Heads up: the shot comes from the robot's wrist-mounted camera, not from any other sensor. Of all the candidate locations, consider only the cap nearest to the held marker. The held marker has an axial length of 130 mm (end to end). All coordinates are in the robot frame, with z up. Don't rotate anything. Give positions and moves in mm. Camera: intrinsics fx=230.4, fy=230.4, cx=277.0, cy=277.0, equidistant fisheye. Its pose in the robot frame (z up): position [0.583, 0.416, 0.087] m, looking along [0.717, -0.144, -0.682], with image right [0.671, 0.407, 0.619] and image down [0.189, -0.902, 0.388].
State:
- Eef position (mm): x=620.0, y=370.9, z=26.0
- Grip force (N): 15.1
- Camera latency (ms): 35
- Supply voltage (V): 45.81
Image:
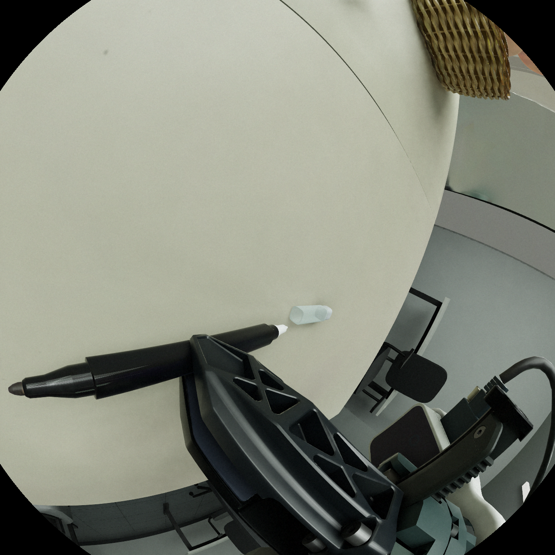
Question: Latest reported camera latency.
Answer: 35 ms
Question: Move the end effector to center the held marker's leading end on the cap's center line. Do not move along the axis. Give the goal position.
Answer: x=619.4, y=375.7, z=21.4
